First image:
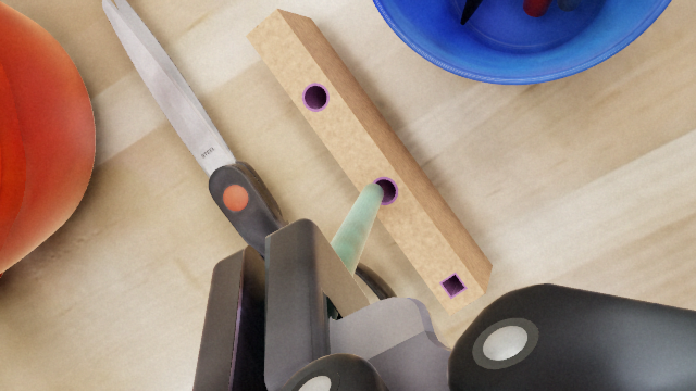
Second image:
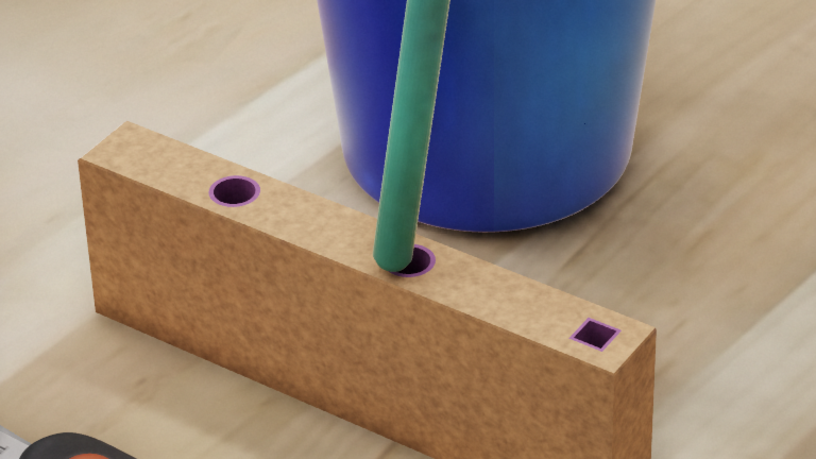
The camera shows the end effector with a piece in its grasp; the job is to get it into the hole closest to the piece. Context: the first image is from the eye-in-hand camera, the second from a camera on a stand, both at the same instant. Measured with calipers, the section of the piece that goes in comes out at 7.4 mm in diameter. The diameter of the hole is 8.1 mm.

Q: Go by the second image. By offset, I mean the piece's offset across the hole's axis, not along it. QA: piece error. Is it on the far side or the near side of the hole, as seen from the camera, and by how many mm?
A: Near side, 1.8 mm

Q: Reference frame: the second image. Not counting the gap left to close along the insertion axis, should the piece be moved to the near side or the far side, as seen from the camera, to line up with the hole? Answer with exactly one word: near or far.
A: far

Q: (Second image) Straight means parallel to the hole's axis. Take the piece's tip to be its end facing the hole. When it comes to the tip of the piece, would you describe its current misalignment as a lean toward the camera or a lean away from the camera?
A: Toward

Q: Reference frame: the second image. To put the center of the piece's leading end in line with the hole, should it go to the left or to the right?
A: Right

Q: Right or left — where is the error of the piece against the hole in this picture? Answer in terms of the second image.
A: Left

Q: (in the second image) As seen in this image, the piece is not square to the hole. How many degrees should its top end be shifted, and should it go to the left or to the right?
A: 8 degrees, to the left
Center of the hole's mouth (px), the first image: (384, 191)
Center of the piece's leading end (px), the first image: (373, 193)
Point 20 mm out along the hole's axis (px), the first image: (371, 200)
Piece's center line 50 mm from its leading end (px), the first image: (359, 219)
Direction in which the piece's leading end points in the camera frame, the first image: [0.11, -0.15, 0.98]
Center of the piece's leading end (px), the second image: (391, 262)
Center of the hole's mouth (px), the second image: (408, 260)
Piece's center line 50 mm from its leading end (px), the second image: (423, 31)
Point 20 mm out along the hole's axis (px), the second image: (406, 174)
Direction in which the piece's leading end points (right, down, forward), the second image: [-0.12, 0.81, 0.57]
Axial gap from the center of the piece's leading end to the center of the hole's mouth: 1.0 mm
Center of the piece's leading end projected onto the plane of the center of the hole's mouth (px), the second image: (391, 266)
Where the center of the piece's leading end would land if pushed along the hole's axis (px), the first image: (373, 192)
